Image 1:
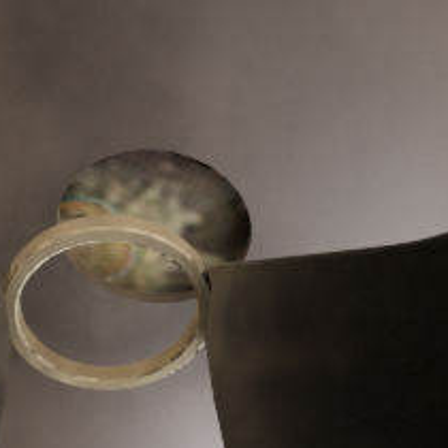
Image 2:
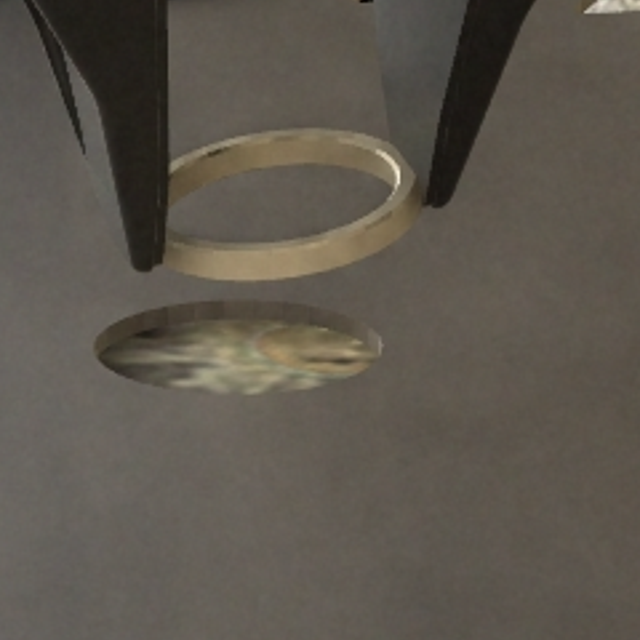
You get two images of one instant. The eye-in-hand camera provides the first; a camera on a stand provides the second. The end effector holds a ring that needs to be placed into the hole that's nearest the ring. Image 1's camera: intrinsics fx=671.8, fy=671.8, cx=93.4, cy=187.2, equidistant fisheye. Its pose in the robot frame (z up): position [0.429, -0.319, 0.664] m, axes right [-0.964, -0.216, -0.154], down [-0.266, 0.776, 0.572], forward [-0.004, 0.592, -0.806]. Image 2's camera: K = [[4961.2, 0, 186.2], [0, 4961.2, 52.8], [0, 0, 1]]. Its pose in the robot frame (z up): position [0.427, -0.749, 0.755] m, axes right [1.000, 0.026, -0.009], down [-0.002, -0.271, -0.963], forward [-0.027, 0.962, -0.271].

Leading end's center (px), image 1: (107, 302)
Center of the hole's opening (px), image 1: (153, 233)
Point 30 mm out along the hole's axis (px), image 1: (131, 385)
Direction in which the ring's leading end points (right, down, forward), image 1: [0.01, -0.49, 0.87]
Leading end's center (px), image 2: (279, 217)
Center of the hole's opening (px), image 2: (237, 345)
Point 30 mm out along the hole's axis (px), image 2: (235, 72)
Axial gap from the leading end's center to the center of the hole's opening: 13 mm
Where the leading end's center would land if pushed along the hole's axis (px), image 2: (280, 332)
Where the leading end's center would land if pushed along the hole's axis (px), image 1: (119, 246)
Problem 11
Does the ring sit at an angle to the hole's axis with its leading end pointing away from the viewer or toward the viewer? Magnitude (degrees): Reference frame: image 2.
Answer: Away, 8°
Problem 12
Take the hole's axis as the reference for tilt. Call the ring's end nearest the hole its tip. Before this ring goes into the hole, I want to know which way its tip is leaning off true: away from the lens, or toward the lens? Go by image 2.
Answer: Away from the lens
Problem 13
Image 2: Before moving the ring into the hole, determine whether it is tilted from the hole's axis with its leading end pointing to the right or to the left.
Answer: Right
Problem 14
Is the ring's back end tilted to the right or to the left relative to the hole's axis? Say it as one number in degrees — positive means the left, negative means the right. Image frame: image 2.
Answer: 7
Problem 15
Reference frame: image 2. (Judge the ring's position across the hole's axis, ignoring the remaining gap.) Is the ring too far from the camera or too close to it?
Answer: Too far from the camera, by 4 mm.
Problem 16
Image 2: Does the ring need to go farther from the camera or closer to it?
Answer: Closer to the camera, by 4 mm.
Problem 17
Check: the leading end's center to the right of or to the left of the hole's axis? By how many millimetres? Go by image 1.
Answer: Left, 5 mm
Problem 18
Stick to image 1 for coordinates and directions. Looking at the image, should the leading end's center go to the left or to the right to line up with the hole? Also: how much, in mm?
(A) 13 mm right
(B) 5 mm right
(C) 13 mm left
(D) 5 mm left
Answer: B
